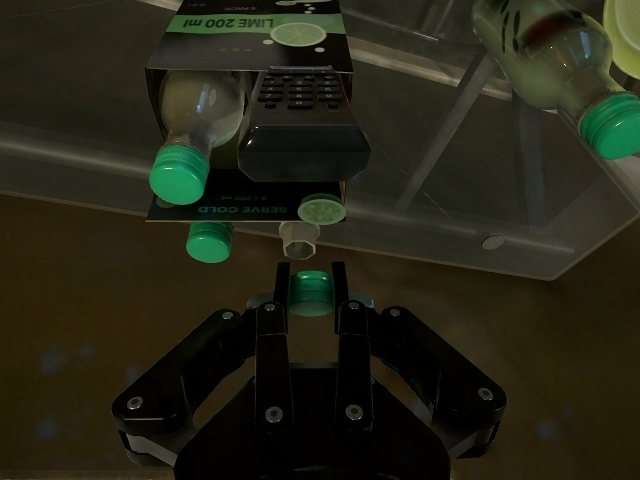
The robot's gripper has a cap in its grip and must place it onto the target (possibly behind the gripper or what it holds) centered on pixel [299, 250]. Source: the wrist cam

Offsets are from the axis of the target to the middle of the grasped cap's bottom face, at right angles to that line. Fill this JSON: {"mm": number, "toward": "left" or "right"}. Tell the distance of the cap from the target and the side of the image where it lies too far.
{"mm": 6.4, "toward": "right"}
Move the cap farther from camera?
Yes
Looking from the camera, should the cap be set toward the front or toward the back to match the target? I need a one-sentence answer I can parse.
It should be set toward the back.
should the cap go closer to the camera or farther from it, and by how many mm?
farther from the camera, 3.8 mm
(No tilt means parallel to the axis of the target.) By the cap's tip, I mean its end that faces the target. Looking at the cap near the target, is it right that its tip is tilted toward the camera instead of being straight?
Yes
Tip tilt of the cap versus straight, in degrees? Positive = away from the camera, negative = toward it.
-8°
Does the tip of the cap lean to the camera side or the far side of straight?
It leans to the camera side, by 8°.
